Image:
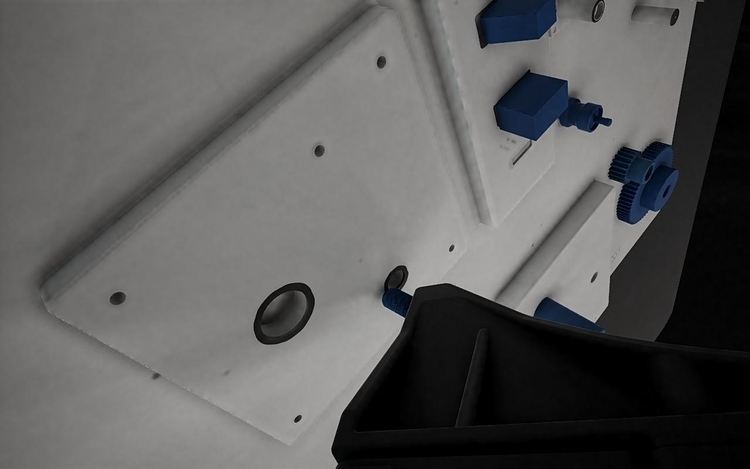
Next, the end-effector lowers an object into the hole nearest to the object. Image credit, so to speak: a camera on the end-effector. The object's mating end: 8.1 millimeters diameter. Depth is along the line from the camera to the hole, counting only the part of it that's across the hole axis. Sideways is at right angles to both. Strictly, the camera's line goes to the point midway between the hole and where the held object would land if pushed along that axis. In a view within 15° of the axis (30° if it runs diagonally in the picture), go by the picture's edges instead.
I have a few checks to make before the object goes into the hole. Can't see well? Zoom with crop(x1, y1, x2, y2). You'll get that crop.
crop(330, 240, 430, 340)
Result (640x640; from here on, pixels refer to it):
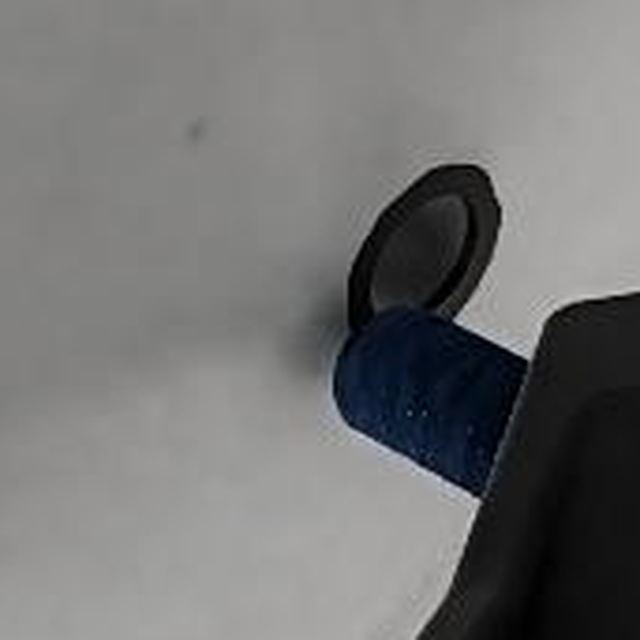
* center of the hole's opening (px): (425, 260)
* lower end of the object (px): (387, 367)
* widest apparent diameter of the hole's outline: 148 px
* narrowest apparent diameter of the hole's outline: 83 px
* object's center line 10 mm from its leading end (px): (494, 421)
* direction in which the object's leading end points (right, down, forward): [-0.57, -0.19, 0.80]
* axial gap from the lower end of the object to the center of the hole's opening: 3.5 mm
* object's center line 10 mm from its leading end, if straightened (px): (507, 455)
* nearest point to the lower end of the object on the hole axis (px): (466, 288)
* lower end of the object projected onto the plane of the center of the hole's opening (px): (346, 338)

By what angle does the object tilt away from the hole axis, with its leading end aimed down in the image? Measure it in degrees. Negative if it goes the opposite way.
6

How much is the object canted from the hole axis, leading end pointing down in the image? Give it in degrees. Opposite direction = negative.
6

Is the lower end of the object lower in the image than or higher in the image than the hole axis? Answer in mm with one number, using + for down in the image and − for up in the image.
6.4

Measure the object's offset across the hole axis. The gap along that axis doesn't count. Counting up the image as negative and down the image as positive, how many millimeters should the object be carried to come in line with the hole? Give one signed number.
-6.4 mm

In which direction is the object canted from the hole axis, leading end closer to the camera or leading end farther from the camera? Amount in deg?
farther, 15°

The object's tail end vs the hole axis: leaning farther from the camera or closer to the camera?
closer

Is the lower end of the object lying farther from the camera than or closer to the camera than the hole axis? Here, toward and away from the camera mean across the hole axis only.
closer

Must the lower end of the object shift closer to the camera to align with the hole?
no
